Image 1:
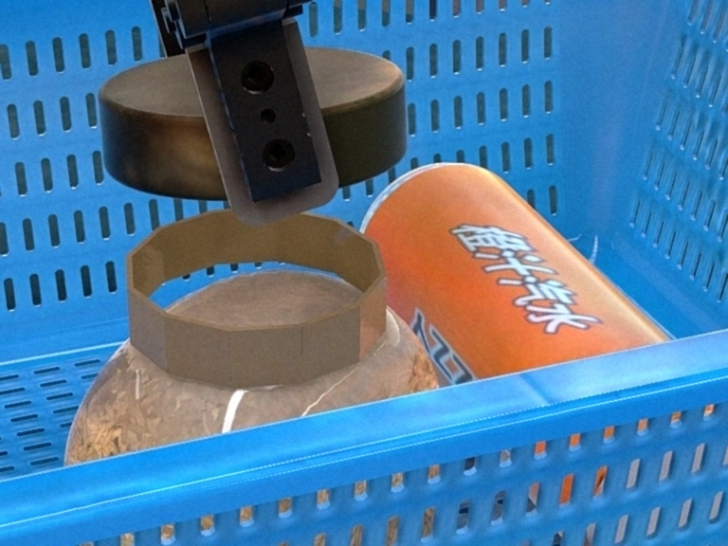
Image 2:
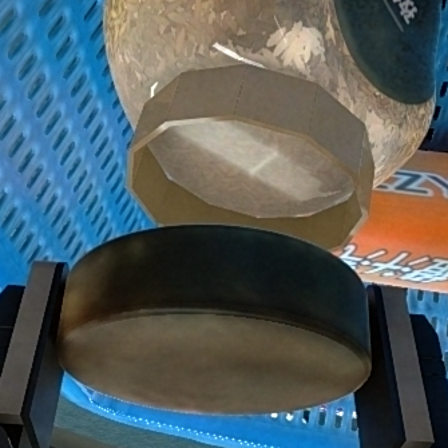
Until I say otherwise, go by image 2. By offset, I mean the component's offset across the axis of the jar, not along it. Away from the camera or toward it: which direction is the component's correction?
Toward the camera.
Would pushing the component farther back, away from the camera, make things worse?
Yes
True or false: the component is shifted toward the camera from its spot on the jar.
False
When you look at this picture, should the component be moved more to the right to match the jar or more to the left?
right
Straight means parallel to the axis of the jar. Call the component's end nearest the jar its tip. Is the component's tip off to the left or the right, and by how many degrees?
The left, 10°
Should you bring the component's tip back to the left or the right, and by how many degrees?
The right, 10°
